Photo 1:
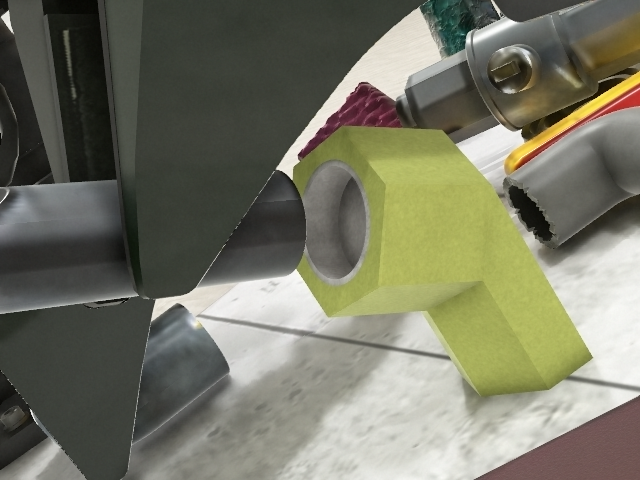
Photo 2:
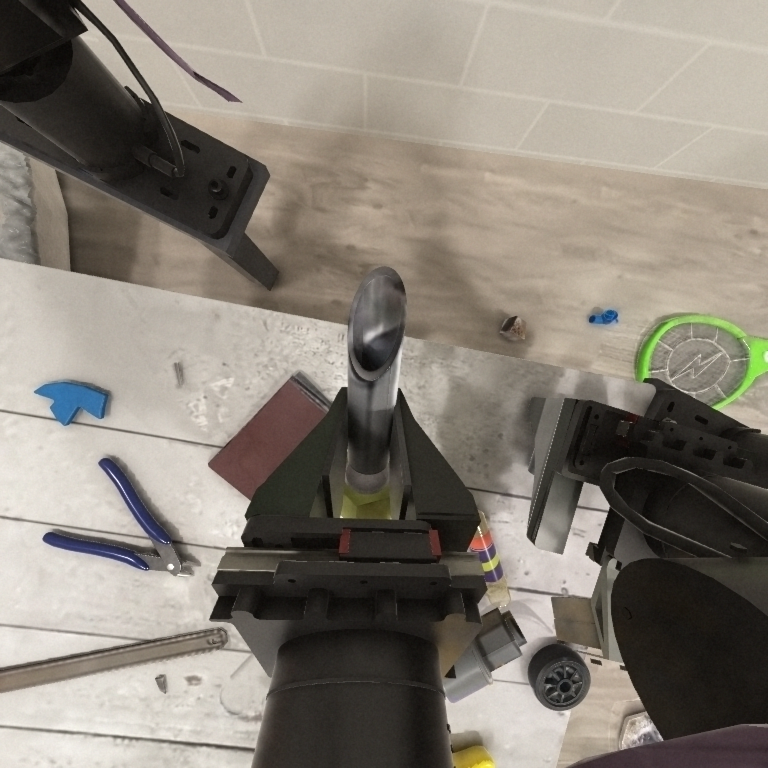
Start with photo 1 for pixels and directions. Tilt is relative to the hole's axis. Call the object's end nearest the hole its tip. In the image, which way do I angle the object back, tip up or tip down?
Tip down
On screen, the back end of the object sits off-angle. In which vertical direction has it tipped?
Down
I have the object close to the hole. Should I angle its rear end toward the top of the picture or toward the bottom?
Top
